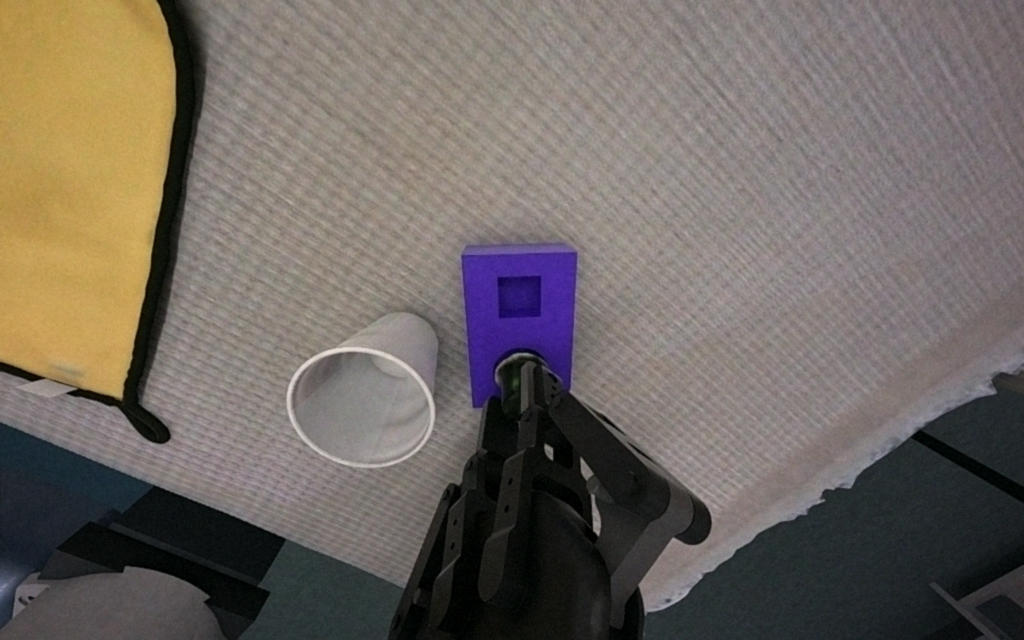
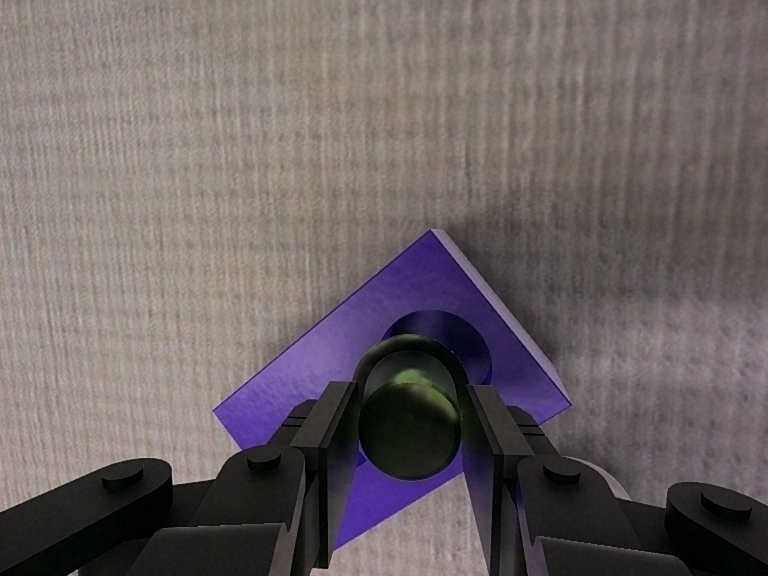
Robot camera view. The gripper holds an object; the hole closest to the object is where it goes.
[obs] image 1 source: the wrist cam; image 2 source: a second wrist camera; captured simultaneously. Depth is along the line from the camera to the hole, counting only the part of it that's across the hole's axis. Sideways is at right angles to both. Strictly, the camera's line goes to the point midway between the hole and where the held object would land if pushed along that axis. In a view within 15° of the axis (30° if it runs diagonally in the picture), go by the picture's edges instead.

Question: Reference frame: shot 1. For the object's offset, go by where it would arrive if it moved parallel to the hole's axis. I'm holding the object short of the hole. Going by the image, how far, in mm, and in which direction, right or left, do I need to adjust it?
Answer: 0.9 mm, left
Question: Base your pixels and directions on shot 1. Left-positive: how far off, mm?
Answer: -0.9 mm
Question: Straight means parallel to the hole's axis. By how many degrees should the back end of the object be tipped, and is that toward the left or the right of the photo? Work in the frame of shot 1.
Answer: 5°, toward the right.
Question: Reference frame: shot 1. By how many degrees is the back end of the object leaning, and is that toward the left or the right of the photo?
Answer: 5°, toward the left.
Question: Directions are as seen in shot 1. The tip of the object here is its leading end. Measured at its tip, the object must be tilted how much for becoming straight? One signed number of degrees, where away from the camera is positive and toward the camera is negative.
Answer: +10°
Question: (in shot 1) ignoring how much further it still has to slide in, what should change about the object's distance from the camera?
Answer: make it farther
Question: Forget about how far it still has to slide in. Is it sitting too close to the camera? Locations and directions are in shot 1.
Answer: Yes
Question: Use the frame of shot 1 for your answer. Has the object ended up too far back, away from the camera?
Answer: No
